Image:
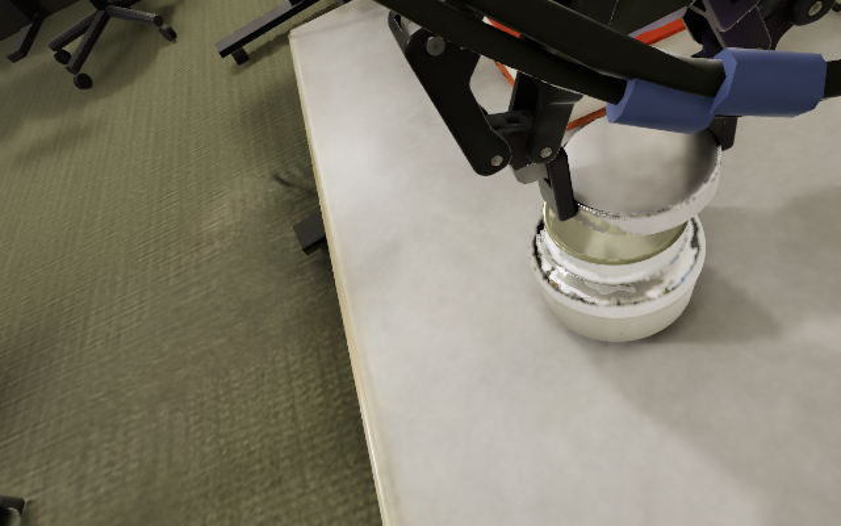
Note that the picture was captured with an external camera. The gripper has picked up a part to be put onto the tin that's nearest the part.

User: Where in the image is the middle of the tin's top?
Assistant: (612, 205)
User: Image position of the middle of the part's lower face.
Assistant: (633, 178)
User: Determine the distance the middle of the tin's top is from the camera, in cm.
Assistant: 22.8 cm
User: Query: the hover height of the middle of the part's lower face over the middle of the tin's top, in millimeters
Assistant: 6.0
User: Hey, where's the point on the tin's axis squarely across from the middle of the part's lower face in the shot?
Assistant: (612, 197)
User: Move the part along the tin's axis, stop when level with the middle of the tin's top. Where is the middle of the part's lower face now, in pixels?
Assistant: (632, 186)
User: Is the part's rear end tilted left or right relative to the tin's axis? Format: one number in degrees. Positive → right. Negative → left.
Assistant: -4
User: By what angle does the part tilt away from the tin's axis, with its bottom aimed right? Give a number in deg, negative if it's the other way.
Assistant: 4
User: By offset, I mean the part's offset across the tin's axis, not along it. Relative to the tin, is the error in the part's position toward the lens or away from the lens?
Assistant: Away from the lens
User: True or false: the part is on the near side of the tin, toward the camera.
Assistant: False
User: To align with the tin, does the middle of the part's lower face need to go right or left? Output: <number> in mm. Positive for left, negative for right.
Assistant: 7.9
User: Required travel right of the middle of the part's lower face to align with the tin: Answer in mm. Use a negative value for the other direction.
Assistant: -7.9
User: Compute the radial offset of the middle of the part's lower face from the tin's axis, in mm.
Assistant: 13.3
